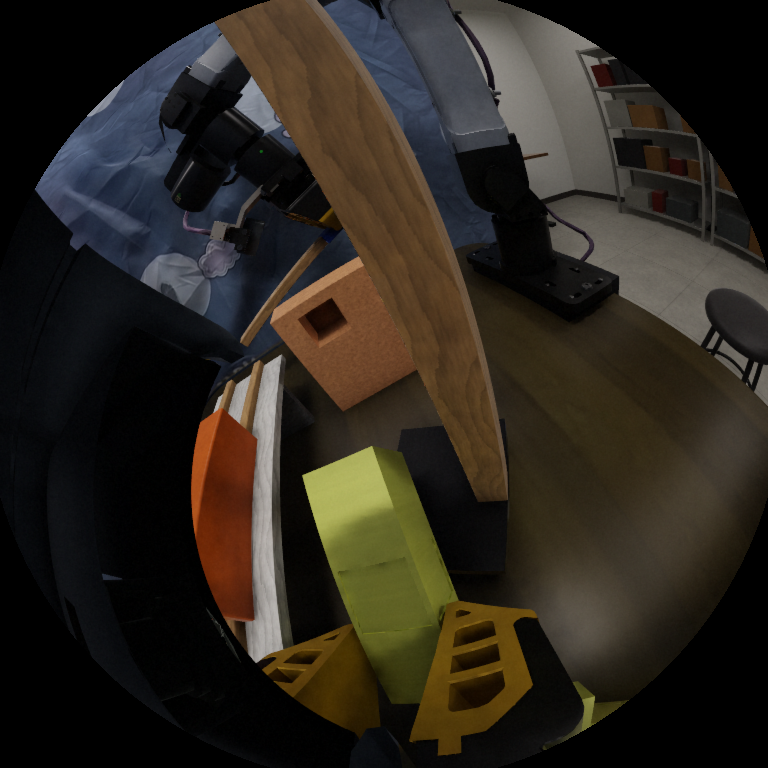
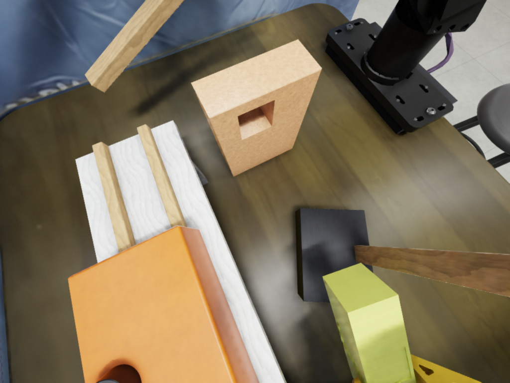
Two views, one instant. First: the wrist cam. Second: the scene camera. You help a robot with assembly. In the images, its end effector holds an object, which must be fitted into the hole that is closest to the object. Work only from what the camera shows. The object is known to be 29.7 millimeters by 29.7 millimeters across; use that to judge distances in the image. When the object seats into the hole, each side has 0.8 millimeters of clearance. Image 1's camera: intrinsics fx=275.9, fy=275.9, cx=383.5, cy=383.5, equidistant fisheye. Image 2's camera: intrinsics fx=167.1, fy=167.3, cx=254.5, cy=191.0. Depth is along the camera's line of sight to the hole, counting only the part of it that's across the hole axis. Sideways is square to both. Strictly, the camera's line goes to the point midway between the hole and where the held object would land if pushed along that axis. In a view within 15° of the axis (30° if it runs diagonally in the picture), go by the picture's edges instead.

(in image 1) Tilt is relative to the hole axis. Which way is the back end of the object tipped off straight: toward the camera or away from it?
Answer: The back end is tipped away from the camera.
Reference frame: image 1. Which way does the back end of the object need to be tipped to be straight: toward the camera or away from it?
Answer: The back end needs to be tipped toward the camera.
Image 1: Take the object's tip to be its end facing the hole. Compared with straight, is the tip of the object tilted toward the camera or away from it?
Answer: The tip is tilted 26° toward the camera.
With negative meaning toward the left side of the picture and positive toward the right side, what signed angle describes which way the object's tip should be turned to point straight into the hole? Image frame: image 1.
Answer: +4°
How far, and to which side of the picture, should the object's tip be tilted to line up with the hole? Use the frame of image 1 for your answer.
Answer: 4° to the right
